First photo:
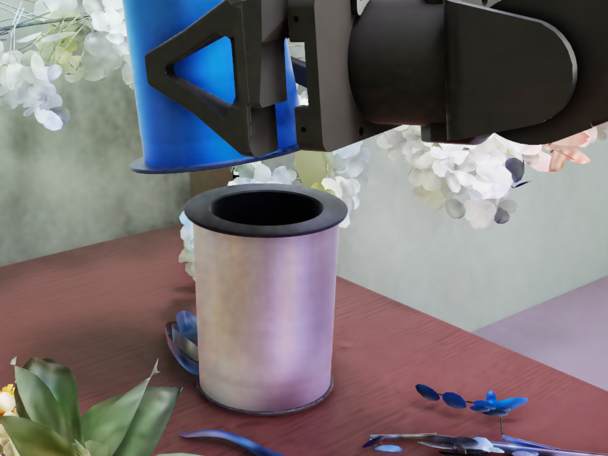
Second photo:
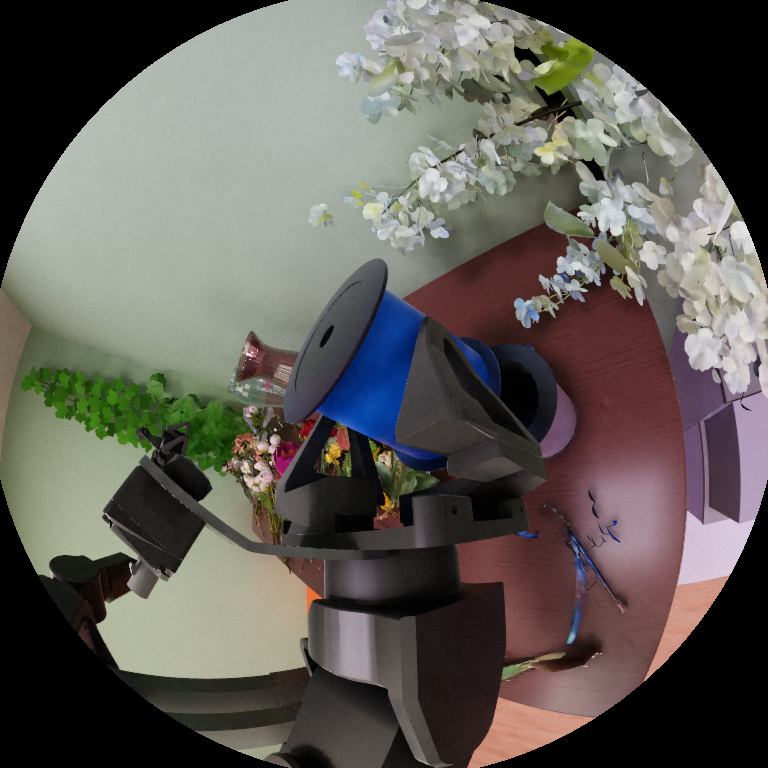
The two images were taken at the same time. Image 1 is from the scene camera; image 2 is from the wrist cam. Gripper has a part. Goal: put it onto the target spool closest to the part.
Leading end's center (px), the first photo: (226, 152)
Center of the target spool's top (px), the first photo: (266, 206)
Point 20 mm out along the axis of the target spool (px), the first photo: (266, 170)
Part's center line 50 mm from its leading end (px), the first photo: (209, 52)
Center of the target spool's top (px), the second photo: (498, 401)
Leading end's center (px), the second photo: (438, 400)
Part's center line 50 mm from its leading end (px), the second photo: (380, 366)
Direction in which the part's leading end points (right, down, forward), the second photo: [0.77, 0.42, 0.48]
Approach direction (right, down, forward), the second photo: [0.76, 0.25, 0.59]
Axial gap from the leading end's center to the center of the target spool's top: 34.7 mm
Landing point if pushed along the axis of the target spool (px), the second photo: (466, 410)
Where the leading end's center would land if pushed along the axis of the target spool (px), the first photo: (226, 218)
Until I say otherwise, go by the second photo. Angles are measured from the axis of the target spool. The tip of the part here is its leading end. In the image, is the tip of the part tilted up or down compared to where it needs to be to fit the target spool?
down
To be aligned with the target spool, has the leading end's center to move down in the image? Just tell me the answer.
No
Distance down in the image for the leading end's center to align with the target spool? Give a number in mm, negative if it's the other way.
-14.5
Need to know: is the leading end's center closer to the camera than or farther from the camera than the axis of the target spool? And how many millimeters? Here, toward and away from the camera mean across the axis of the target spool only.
Farther, 23.8 mm
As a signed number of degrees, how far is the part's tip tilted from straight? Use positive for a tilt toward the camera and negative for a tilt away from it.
+7.8°
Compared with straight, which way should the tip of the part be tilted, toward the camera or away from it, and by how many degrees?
Away from the camera, 7.8°
